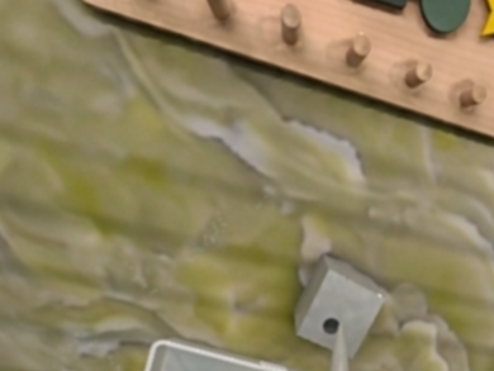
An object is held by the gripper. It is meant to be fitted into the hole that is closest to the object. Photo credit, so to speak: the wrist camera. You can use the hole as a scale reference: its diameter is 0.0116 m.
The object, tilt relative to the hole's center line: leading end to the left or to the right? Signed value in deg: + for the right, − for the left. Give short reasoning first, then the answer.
Leading end at (340, 324)
50 mm back along its center line: (339, 358)
If it were straight, that would be at (350, 353)
The difference has a component of 12.0 px to the left
At about 1.77 px/mm, that's 12.0 / 1.77 = 6.8 mm
Its back end leans asin(6.8 / 50) = 8° that way, so its leading end points to the right
Final answer: +8
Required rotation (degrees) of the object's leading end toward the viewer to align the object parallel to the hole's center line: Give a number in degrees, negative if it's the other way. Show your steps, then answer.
Leading end at (340, 324)
50 mm back along its center line: (339, 358)
If it were straight, that would be at (350, 353)
The difference has a component of 2.0 px away from the viewer
At about 1.61 px/mm, that's 2.0 / 1.61 = 1.2 mm
Its back end leans asin(1.2 / 50) = 1° that way, so its leading end points toward the viewer
Final answer: -1
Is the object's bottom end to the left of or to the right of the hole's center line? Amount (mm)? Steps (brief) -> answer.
Leading end at (340, 324), hole at (331, 326)
Gap along the axis ≈ 1.3 mm
Pushed straight in, it lands at (340, 324)
Its miss has a component of 9.1 px to the right
Scale that way ≈ 1.49 px/mm
Offset = 9.1 / 1.49 = 6.1 mm
Final answer: 6.1 mm right
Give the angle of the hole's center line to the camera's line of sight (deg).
20
